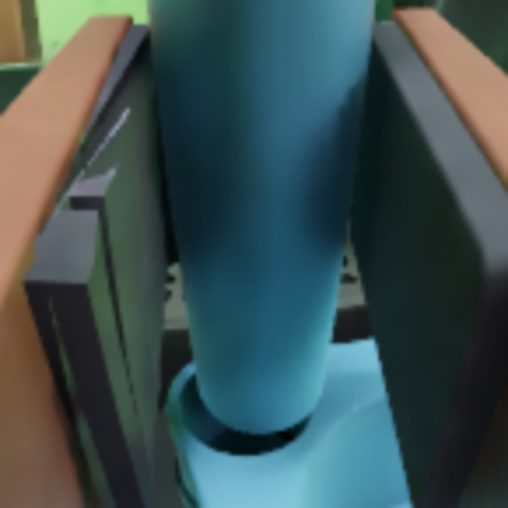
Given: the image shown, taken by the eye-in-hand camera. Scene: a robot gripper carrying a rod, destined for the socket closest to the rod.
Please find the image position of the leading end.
(260, 384)

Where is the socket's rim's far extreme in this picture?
(246, 354)

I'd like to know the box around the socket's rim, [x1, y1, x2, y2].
[179, 354, 312, 454]

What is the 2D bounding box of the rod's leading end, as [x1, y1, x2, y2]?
[198, 336, 322, 437]

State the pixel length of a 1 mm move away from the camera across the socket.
5.2

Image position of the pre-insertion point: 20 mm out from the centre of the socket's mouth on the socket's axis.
(244, 306)

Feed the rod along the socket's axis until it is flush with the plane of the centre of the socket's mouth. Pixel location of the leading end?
(260, 399)

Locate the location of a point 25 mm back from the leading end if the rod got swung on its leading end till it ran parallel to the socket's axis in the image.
(261, 252)

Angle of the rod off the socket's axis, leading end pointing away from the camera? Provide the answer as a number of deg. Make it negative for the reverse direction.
8

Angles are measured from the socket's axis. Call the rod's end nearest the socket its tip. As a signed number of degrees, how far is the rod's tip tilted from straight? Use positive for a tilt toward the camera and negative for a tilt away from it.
-8°

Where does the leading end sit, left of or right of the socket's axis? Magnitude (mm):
2 mm right

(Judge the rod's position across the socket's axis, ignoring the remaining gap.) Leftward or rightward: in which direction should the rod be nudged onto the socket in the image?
Leftward

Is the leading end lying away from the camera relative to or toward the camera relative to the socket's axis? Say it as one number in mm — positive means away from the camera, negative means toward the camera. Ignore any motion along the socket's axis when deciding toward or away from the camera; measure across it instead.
0
